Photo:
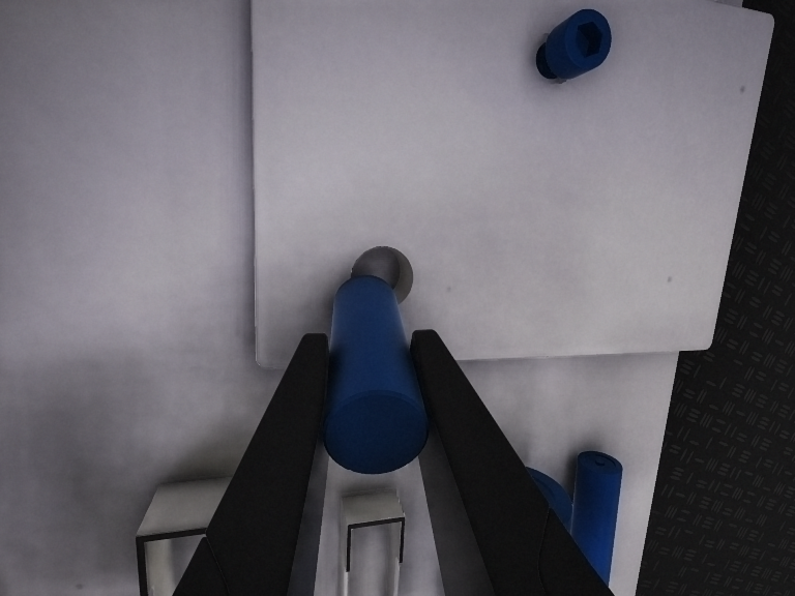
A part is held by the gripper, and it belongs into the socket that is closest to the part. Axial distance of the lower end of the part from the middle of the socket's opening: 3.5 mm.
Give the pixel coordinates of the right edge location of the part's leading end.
(396, 303)

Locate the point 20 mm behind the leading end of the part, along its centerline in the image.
(368, 341)

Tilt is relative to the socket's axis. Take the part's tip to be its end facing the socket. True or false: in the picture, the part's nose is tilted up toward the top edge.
True

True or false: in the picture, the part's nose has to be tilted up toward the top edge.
False

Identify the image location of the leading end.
(365, 303)

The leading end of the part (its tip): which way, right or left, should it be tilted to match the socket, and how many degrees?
Left, 8°

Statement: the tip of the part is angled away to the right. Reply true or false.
true

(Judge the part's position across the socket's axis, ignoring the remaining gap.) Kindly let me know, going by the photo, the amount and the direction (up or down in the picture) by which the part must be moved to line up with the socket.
Up, 5.7 mm

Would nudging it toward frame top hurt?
No

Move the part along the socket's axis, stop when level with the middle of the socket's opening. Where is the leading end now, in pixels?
(363, 300)

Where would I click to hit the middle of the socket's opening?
(382, 278)

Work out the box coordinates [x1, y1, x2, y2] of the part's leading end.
[334, 274, 396, 331]
